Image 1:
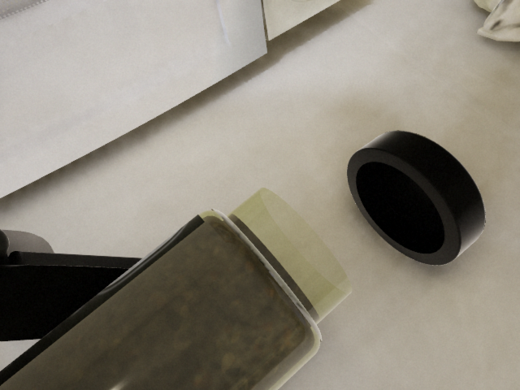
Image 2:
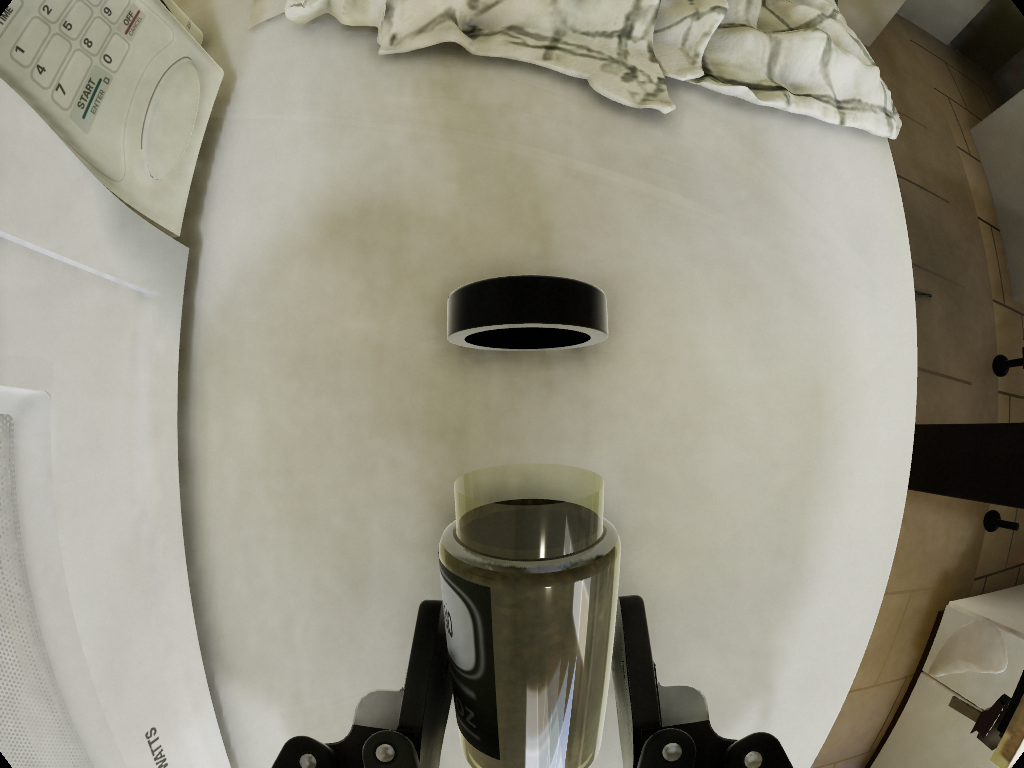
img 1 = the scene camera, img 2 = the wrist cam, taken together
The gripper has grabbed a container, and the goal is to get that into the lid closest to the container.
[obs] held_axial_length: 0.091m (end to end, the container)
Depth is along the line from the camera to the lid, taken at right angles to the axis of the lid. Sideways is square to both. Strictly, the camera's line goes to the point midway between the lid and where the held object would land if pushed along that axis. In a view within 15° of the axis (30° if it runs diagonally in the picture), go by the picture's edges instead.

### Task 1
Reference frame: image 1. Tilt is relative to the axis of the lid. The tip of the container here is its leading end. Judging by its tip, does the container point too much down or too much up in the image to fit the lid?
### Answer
up
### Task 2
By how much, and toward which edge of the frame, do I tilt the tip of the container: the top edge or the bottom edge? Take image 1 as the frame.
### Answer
4° toward the bottom edge
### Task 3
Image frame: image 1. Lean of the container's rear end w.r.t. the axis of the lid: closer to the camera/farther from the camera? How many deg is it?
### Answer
6° farther
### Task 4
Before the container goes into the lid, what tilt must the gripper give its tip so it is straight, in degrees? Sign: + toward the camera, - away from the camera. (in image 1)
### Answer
-6°
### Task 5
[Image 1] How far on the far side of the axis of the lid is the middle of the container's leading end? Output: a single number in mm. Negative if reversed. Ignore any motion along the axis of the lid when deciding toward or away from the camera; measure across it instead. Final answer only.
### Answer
-16.8
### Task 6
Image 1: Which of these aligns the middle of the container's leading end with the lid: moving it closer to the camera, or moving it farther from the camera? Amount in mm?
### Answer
16.8 mm farther
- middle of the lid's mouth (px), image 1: (395, 208)
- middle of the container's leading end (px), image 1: (302, 240)
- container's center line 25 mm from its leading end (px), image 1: (226, 305)
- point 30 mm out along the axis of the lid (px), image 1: (325, 263)
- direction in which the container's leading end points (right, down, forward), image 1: [0.77, -0.62, 0.17]
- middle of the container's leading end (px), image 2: (529, 481)
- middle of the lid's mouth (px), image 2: (527, 339)
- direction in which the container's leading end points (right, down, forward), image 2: [-0.02, -1.00, -0.05]
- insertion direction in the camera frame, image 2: [-0.01, -1.00, 0.07]
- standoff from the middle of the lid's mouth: 36.0 mm
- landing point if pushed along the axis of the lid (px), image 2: (527, 326)
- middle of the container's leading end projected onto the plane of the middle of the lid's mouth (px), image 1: (400, 167)
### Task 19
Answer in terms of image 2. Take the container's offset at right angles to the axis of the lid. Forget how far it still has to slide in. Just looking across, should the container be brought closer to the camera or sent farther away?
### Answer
farther away
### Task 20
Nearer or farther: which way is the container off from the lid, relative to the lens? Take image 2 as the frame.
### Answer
Nearer
